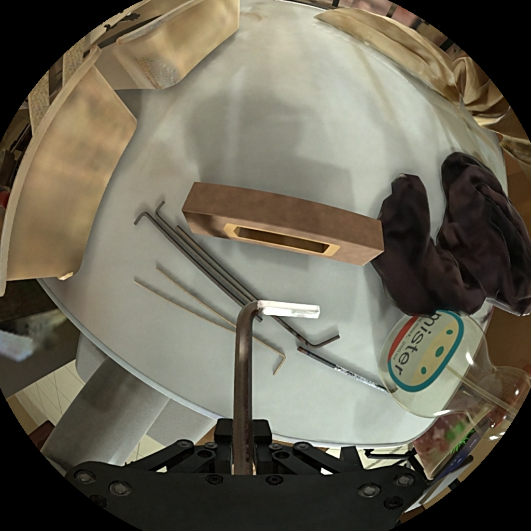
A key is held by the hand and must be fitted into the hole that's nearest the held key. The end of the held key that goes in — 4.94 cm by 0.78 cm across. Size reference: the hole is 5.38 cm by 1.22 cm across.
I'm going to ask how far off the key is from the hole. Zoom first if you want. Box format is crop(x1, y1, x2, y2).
crop(160, 220, 470, 530)
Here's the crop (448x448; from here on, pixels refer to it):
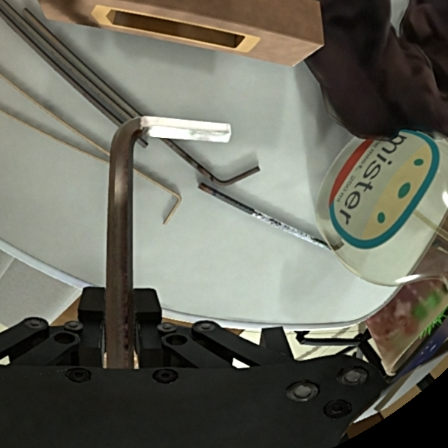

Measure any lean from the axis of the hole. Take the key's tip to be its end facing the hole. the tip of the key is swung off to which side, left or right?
left

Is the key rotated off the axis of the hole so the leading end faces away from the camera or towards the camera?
Away

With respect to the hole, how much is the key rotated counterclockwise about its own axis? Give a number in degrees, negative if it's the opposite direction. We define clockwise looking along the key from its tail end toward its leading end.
-2

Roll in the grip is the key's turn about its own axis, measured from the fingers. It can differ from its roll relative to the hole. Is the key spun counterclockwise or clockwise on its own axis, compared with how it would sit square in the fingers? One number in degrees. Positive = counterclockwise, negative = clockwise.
-3

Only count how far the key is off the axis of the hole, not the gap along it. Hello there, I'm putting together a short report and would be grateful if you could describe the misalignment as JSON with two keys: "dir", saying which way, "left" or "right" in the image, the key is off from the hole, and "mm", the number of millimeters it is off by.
{"dir": "right", "mm": 4.5}

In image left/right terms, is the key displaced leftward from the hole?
No

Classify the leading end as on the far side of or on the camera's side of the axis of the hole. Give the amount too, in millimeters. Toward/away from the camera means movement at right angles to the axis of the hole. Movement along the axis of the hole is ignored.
Far side, 23.2 mm

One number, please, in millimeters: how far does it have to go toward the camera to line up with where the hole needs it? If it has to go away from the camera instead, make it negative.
+23.2 mm
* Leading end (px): [172, 117]
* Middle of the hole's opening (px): [174, 29]
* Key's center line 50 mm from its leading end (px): [178, 238]
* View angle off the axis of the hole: 62°
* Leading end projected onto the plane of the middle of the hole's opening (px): [181, 54]
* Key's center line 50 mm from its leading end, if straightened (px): [152, 234]
